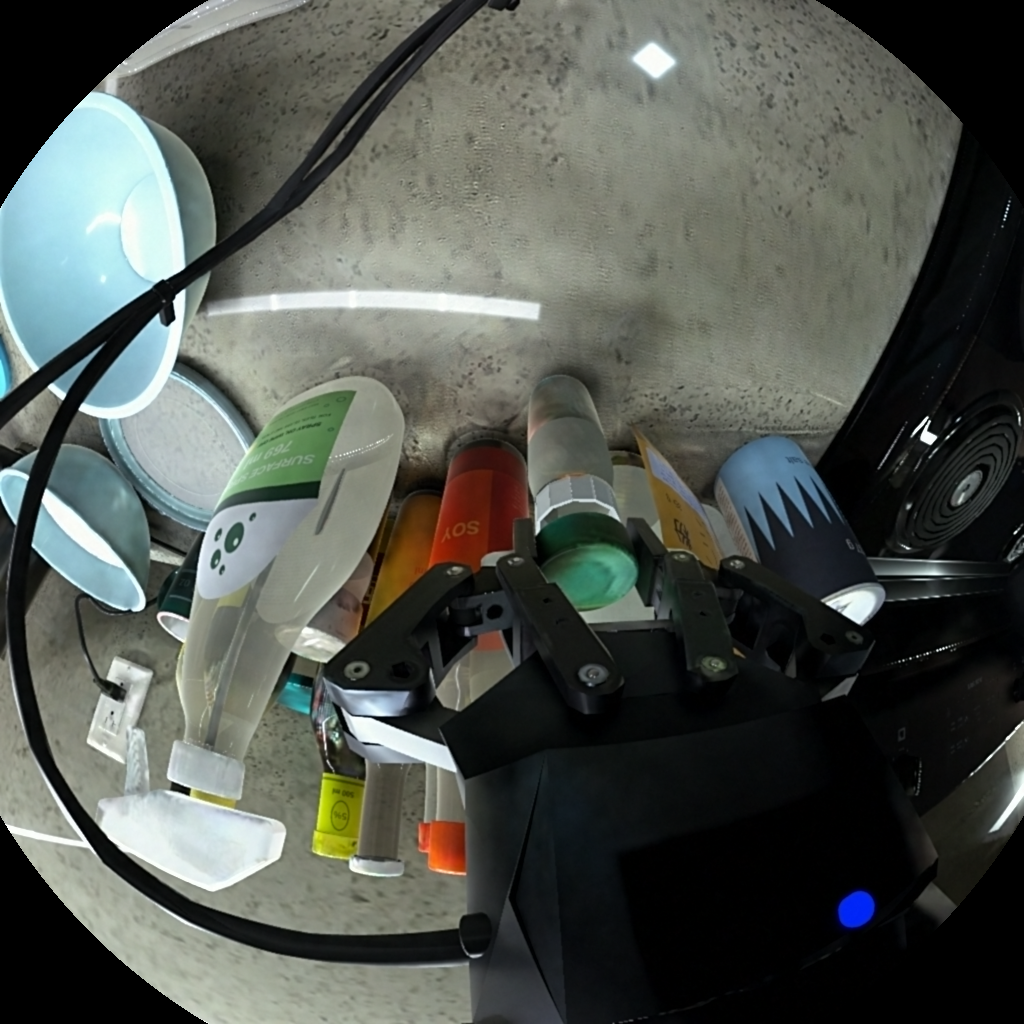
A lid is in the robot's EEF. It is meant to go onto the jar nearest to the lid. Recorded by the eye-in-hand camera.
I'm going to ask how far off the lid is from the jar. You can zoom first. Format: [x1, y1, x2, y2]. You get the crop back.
[520, 480, 670, 630]
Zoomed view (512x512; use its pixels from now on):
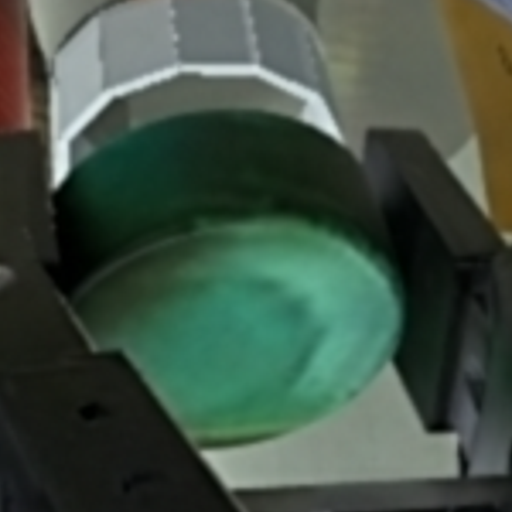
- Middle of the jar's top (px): (198, 166)
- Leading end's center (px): (205, 236)
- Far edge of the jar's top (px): (209, 253)
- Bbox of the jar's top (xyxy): [53, 63, 341, 254]
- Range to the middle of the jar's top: 17.6 cm
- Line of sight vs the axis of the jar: 50°
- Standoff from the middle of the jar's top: 11.6 mm
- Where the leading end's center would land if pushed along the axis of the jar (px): (196, 163)
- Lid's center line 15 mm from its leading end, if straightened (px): (218, 341)
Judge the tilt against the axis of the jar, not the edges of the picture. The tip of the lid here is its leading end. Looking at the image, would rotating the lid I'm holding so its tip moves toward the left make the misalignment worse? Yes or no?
Yes
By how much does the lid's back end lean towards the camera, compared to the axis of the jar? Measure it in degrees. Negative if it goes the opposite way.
6
